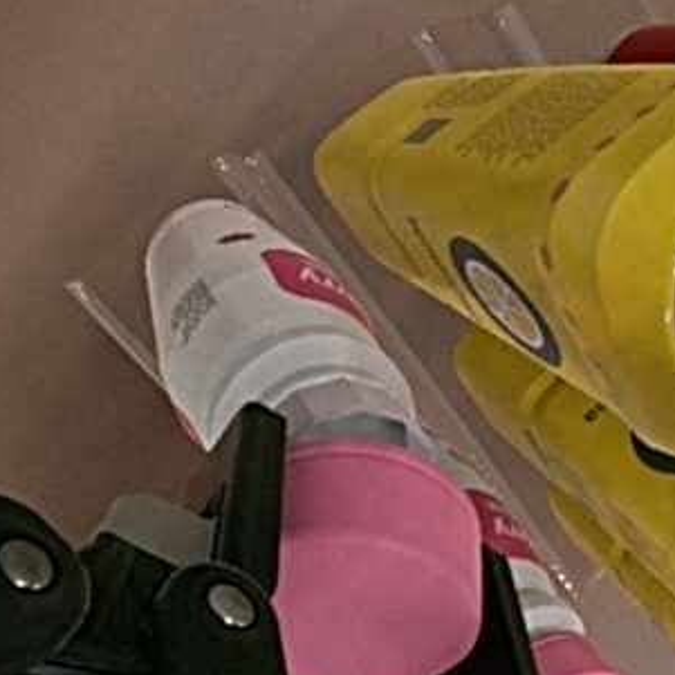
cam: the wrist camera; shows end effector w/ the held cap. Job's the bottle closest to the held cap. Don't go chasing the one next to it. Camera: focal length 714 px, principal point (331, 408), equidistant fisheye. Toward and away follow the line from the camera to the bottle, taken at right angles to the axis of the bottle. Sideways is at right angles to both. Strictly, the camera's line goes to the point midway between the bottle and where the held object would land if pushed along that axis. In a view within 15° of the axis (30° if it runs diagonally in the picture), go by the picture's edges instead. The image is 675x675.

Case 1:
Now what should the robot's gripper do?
Tilt the held cap's back end 26° right and 3° closer to the camera, pivoting on its leading end. Move the held cap 3 mm right and 2 mm farther from the camera. Then slide it straight on.

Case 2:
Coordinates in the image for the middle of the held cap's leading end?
(353, 531)

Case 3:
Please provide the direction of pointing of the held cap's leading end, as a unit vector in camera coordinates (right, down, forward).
[0.11, -0.60, 0.79]

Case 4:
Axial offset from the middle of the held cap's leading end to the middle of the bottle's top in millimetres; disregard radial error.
11 mm

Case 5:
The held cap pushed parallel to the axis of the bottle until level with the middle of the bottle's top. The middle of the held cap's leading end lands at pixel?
(333, 496)

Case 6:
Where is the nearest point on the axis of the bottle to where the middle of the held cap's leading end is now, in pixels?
(372, 529)
